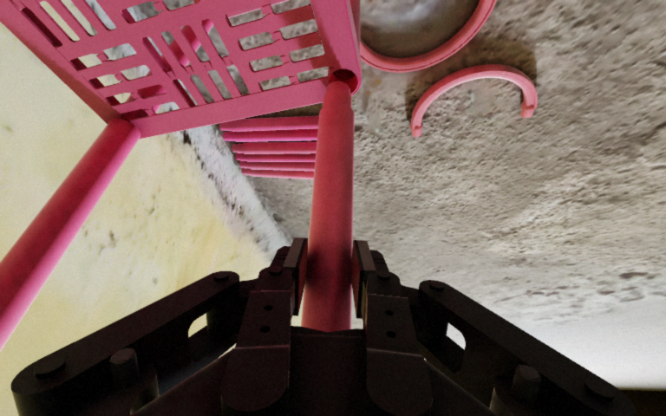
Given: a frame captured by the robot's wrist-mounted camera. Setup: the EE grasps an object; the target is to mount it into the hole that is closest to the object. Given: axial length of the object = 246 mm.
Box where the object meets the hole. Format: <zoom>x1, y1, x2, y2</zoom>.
<zoom>300, 50, 420, 170</zoom>
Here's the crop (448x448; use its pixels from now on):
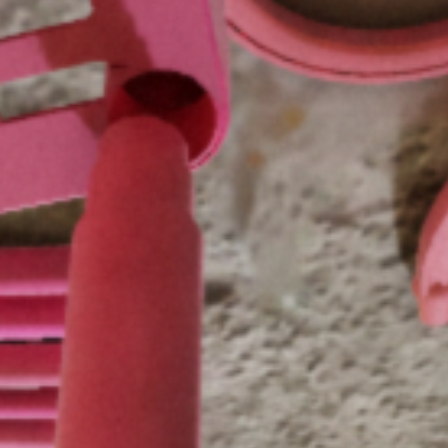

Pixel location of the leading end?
[142, 153]

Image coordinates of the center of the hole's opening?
[162, 121]

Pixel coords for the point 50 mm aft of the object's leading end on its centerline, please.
[132, 351]

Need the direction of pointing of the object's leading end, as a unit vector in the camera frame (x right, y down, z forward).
[0.04, -0.88, 0.47]

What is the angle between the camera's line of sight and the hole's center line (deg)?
31 deg

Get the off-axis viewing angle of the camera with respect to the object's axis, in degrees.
41 deg

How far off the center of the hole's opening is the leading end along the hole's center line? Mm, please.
3.8 mm

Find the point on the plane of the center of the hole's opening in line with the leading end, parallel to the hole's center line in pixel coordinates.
[143, 142]

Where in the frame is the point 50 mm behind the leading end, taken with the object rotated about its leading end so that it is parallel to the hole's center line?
[129, 320]

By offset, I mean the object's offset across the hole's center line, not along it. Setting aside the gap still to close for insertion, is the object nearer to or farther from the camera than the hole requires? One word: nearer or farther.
farther

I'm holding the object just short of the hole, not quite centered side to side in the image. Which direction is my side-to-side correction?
Rightward.

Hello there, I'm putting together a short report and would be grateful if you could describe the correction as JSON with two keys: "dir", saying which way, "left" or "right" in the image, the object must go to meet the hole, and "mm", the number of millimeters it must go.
{"dir": "right", "mm": 3.5}

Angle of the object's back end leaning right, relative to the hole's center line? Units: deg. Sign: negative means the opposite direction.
+1

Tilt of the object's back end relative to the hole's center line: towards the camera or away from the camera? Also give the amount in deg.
Away, 9 deg

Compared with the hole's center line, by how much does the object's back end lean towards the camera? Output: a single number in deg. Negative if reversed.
-9
